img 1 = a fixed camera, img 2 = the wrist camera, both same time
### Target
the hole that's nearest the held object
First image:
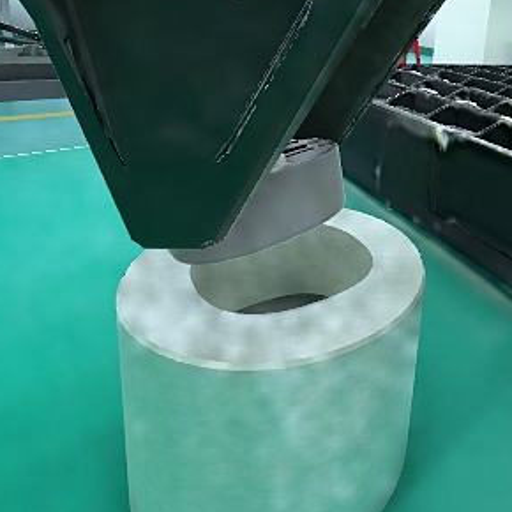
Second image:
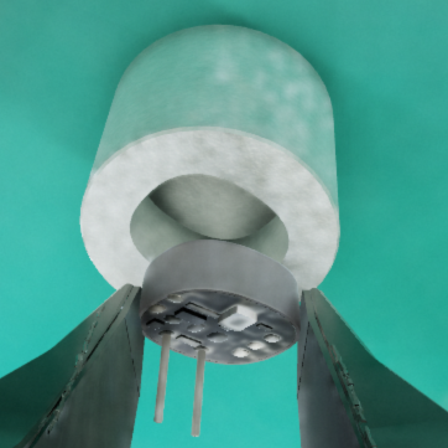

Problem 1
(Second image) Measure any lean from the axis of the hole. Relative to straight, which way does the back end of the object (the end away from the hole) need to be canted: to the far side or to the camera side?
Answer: Camera side

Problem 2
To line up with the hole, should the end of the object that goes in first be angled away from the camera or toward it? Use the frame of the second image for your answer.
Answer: away

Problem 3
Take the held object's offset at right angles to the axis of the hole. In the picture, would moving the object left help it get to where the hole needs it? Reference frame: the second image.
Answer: Yes

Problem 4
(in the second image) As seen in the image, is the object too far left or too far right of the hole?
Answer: Too far right

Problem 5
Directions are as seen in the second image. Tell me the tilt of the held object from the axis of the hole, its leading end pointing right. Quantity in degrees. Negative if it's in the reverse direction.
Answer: -2

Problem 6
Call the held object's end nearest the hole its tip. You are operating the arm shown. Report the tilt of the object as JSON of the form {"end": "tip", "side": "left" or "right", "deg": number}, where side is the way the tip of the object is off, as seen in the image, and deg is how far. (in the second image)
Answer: {"end": "tip", "side": "left", "deg": 2}

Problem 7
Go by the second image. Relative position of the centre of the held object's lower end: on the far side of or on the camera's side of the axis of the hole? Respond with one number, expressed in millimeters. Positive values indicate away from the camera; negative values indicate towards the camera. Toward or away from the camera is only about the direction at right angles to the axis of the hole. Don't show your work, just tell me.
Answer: 2.6

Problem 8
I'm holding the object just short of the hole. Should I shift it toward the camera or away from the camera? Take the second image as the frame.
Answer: I should shift it toward the camera.
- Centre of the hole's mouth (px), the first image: (286, 260)
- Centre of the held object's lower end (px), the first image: (262, 224)
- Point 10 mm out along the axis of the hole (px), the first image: (288, 206)
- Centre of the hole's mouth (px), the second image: (209, 237)
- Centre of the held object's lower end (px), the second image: (221, 277)
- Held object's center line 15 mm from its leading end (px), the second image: (216, 355)
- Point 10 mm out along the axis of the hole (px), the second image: (204, 275)
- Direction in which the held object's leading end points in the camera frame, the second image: [0.04, -0.82, 0.57]
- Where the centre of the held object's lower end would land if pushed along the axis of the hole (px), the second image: (224, 249)
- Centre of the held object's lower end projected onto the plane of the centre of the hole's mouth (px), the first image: (261, 266)
